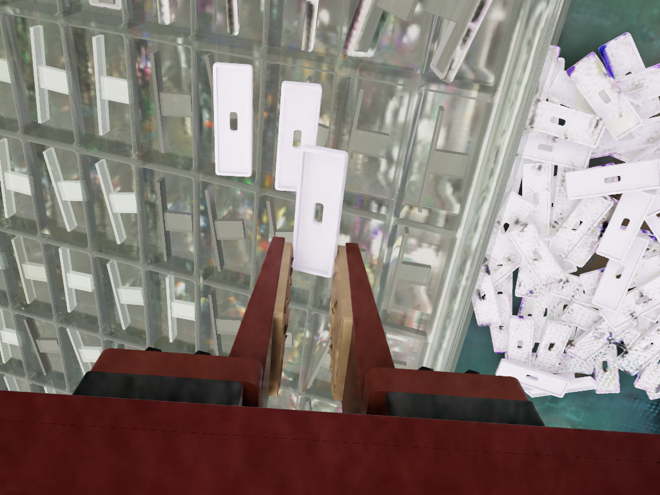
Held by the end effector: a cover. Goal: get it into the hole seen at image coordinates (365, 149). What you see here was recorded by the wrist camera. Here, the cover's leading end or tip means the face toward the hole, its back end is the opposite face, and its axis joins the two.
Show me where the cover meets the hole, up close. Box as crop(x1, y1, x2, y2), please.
crop(120, 20, 470, 370)
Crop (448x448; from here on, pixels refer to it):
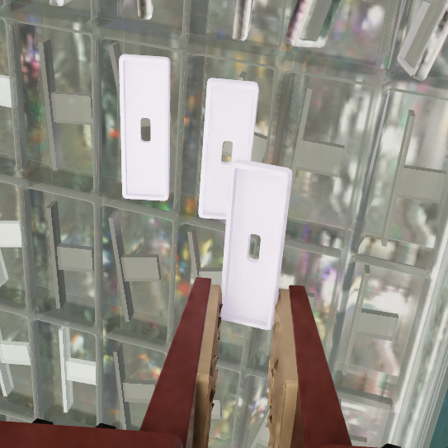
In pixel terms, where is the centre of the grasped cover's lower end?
[255, 245]
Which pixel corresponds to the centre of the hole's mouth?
[314, 165]
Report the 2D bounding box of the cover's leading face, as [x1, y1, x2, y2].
[223, 157, 293, 324]
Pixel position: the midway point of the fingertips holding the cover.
[245, 331]
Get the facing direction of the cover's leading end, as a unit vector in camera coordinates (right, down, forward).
[0.26, -0.44, 0.86]
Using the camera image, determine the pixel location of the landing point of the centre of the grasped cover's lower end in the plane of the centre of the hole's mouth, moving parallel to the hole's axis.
[290, 193]
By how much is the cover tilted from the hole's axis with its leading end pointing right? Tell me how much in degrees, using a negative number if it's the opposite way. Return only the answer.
+0.3
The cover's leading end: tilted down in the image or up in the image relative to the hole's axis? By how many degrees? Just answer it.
Down, 1.6°
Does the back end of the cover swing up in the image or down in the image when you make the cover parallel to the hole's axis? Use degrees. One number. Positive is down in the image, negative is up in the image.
+1.6
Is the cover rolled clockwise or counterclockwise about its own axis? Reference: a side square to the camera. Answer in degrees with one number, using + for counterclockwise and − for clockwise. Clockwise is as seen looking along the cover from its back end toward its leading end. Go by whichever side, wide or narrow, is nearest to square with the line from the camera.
+26.9
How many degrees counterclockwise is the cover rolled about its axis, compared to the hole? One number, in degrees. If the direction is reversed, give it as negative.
+1.4
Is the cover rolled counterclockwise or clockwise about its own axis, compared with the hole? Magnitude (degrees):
Counterclockwise, 1.4°
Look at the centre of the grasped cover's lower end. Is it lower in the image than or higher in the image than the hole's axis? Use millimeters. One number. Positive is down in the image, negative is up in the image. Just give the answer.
+7.6
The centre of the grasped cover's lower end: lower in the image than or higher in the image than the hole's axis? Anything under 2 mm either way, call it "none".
Lower
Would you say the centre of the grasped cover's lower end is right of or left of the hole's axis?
Left
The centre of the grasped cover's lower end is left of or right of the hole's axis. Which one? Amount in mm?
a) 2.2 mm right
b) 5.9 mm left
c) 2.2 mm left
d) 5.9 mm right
b
